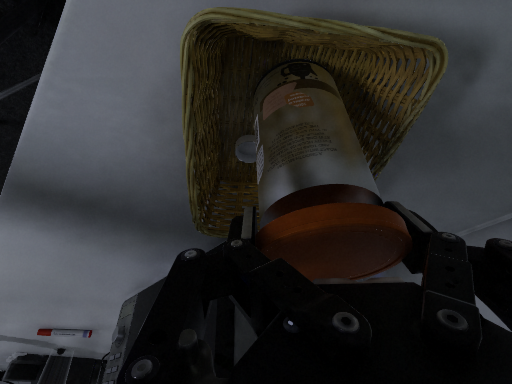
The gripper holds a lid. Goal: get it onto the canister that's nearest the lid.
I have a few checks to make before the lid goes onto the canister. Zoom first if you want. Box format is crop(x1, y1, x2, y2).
crop(210, 70, 450, 310)
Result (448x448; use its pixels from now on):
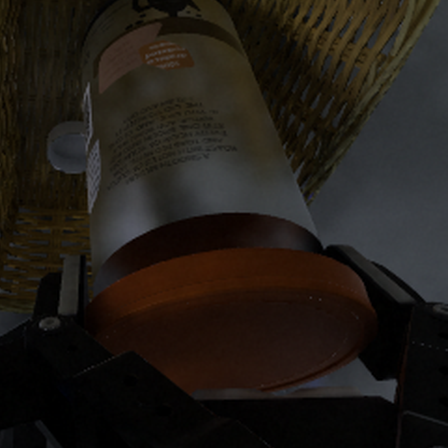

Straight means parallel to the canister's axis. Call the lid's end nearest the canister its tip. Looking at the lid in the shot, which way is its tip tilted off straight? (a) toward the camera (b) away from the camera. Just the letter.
a

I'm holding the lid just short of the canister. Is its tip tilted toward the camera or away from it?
Toward the camera.

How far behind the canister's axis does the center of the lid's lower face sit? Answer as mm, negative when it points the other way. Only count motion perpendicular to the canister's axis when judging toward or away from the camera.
-13

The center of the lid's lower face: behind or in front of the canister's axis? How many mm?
In front, 13 mm

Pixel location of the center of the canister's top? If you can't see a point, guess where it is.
(206, 286)

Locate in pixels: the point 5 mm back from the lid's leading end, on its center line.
(219, 340)

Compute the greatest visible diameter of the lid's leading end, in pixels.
289 px

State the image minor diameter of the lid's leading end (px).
120 px

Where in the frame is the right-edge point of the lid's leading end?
(364, 301)

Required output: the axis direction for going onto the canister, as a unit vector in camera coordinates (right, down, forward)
[-0.04, -0.78, 0.62]

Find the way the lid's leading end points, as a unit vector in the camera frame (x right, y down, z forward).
[-0.03, -0.81, 0.59]

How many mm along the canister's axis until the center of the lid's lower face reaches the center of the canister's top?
20 mm

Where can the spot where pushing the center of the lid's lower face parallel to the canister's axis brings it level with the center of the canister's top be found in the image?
(203, 264)

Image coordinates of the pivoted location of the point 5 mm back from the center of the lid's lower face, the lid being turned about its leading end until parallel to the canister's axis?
(219, 339)
